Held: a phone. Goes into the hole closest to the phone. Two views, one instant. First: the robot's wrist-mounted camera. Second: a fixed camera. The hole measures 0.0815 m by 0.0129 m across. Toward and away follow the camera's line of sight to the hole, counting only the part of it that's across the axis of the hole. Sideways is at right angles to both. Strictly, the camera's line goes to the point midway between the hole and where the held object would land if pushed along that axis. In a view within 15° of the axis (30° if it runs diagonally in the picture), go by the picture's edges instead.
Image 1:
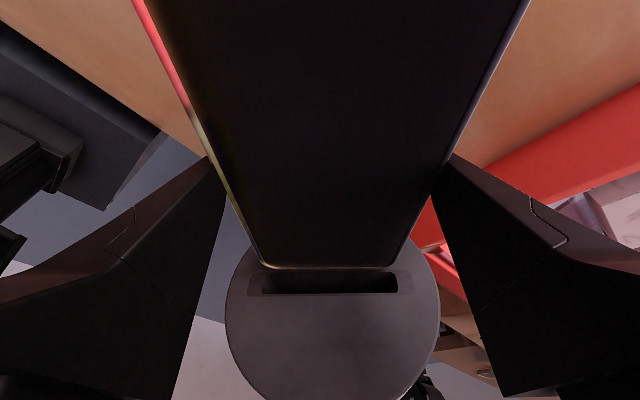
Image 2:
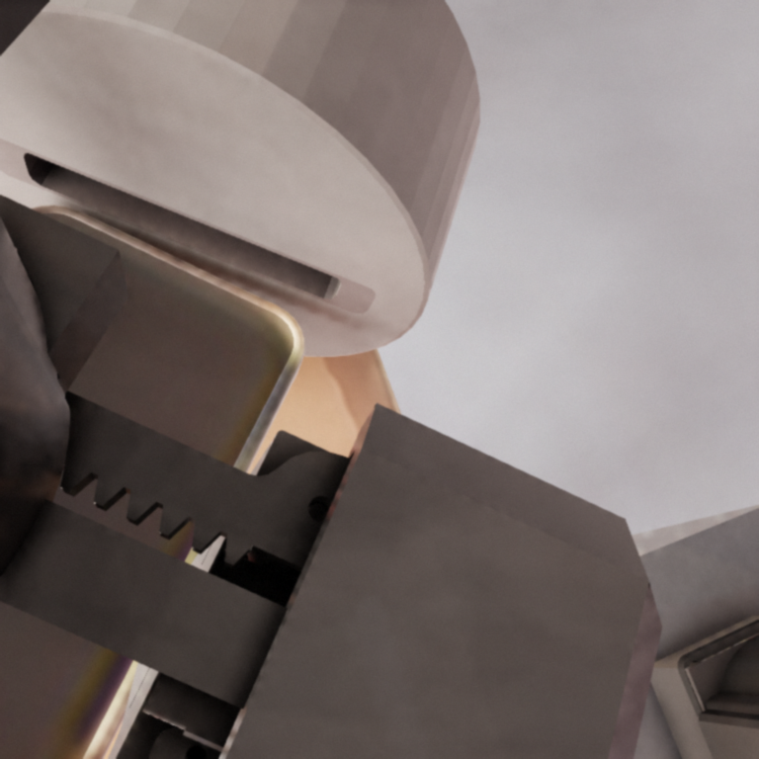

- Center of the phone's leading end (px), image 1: (327, 262)
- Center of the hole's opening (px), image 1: (328, 283)
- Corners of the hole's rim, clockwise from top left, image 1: (264, 274), (395, 271), (398, 292), (260, 294)
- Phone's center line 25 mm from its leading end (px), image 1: (327, 243)
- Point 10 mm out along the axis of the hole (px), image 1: (326, 275)
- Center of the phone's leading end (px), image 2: (179, 267)
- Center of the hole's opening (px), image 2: (186, 230)
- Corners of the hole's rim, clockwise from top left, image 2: (21, 150), (343, 280), (332, 302), (31, 181)
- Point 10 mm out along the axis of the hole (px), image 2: (170, 263)
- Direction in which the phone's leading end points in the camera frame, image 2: [0.34, -0.79, 0.51]
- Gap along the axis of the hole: 4.5 mm
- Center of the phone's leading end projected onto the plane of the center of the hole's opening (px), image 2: (185, 253)
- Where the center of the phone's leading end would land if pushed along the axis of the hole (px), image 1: (328, 265)
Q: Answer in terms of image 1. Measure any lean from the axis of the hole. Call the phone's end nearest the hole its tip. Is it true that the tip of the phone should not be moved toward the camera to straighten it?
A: No
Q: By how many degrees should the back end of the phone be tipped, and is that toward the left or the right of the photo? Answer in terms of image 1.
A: 4°, toward the left.
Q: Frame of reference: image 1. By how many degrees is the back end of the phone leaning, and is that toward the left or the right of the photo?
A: 4°, toward the right.
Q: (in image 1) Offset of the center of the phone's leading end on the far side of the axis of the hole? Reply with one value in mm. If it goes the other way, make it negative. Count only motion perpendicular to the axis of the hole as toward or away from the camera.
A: 11.4
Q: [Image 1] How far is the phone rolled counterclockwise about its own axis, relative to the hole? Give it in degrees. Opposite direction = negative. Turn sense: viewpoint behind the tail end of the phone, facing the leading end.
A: 1
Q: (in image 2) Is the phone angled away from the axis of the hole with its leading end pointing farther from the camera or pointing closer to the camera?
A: Farther
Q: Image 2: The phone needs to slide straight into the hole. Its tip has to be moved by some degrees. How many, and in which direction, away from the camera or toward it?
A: 5 degrees, toward the camera.
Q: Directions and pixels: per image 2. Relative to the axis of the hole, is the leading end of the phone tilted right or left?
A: Right
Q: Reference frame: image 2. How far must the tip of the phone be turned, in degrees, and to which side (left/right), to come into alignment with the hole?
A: 7 degrees, left
